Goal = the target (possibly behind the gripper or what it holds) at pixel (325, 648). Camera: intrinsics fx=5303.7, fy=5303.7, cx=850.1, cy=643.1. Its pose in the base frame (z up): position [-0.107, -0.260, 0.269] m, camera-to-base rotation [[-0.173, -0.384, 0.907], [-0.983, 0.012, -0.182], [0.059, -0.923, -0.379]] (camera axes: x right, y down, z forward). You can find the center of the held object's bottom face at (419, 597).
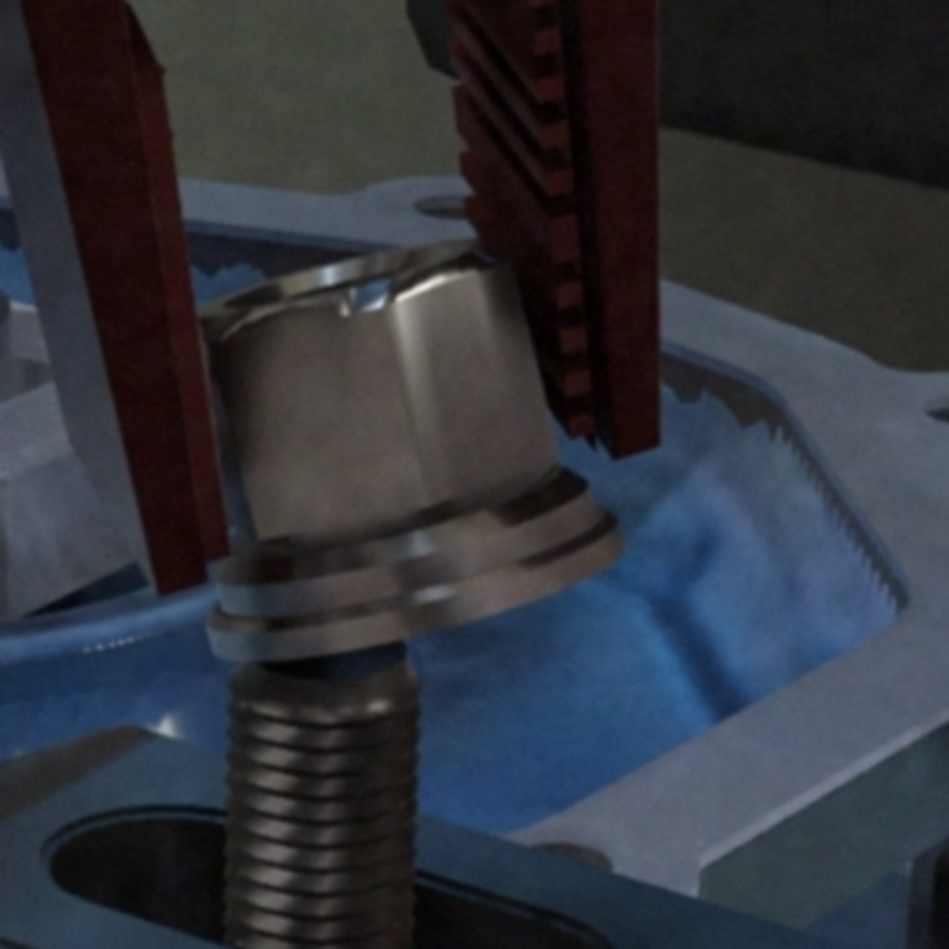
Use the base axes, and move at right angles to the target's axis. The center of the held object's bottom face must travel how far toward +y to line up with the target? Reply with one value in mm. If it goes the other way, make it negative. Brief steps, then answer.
Move to the right ≈ -7.0 mm, along [-0.10, -0.99, 0.00]
Move away from the viewer ≈ 3.2 mm, along [0.99, -0.10, 0.00]
y: -7.0 × -0.99 + 3.2 × -0.1 = 6.6 mm
Final answer: +6.6

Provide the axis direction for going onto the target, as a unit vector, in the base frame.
[0.00, 0.00, -1.00]

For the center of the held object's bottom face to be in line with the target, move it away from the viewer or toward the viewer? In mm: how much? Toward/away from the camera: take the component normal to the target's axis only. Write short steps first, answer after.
Bottom at (419, 597), target at (325, 648)
Gap along the axis ≈ 5.6 mm
Pushed straight on, it lands at (417, 666)
Its miss has a component of 16.3 px toward the viewer
Scale that way ≈ 5.07 px/mm
Offset = 16.3 / 5.07 = 3.2 mm
Final answer: 3.2 mm away

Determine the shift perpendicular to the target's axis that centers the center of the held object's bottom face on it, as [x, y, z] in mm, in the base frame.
[3.9, 6.7, 0.0]

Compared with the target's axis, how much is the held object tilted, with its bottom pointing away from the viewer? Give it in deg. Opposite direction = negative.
-12

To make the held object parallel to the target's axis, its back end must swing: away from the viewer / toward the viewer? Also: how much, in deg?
12 deg toward

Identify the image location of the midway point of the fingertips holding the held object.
(362, 434)

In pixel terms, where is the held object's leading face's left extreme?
(213, 649)

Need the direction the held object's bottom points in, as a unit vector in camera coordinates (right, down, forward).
[0.23, 0.95, 0.19]

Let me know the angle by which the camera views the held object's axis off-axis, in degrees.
81

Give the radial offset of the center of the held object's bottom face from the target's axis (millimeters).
7.7
